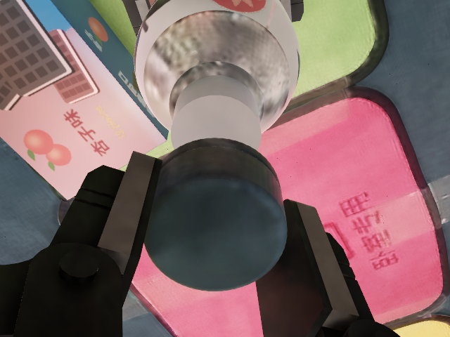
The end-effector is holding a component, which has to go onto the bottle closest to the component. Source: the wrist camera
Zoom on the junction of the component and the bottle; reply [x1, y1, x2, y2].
[90, 0, 350, 260]
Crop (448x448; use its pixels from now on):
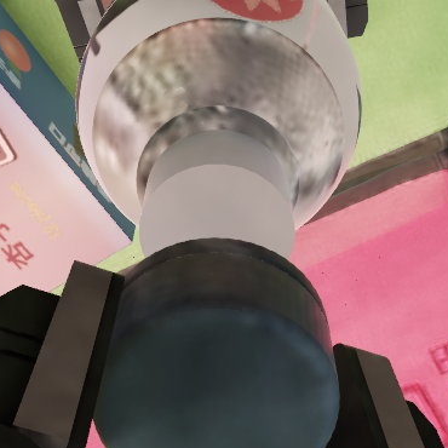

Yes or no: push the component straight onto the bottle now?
No. Tilt the component's back end 4 deg away from the viewer, pivoting on its leading end. Then guide it straight on.

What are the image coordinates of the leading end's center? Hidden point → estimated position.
(215, 337)

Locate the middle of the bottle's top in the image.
(217, 236)

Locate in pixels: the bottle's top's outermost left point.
(138, 235)

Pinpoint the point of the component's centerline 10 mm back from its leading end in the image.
(215, 379)

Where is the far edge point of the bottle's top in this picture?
(216, 301)

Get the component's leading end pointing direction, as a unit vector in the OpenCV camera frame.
[-0.02, -0.48, 0.87]

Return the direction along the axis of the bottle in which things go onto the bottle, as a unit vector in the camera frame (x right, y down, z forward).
[-0.01, -0.54, 0.84]

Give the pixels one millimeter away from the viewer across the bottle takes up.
5.1

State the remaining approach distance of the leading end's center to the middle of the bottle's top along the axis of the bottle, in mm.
29.6 mm

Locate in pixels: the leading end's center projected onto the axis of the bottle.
(215, 338)

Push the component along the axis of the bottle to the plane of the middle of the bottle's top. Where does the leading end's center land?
(216, 235)

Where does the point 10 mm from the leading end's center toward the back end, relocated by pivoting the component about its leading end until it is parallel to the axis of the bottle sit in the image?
(214, 383)

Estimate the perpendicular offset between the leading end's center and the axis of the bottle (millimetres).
0.1
